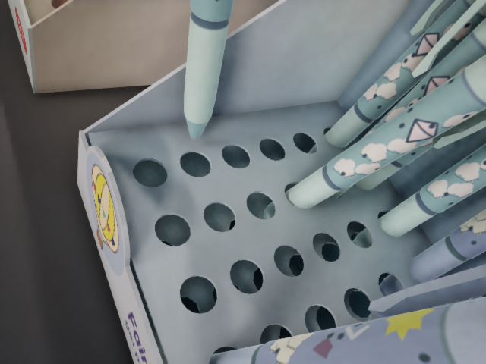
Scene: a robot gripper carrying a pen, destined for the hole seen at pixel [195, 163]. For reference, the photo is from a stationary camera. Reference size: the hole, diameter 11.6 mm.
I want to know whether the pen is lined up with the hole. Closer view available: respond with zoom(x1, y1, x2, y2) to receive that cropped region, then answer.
zoom(120, 20, 270, 170)
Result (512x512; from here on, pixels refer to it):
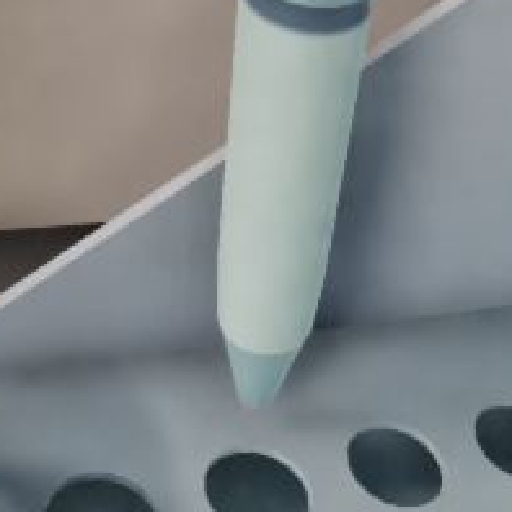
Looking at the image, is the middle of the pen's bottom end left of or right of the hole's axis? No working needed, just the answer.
Left
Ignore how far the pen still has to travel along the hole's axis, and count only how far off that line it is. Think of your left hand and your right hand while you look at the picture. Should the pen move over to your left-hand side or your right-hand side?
It should move over to the right-hand side.
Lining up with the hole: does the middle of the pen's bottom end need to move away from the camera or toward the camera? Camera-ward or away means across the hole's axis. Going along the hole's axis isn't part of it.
Toward
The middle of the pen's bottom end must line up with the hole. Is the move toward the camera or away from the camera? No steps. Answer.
Toward
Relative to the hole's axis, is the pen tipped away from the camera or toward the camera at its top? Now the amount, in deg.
Toward, 2°
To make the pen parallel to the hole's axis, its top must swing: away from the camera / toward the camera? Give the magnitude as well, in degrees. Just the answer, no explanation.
Away, 2°
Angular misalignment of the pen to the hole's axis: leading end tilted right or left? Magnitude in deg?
Right, 9°
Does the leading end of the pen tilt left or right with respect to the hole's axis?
Right
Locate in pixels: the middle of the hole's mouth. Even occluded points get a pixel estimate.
x=258, y=491
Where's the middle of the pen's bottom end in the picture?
x=253, y=408
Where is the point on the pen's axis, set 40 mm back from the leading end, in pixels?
x=292, y=99
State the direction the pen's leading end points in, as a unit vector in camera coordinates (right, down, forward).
[-0.18, 0.56, 0.81]
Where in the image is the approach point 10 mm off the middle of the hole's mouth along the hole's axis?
x=282, y=433
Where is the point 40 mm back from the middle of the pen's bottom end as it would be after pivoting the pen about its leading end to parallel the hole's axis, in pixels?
x=365, y=114
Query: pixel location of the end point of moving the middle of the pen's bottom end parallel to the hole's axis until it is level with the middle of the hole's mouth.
x=246, y=428
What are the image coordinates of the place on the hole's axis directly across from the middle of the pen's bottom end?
x=266, y=472
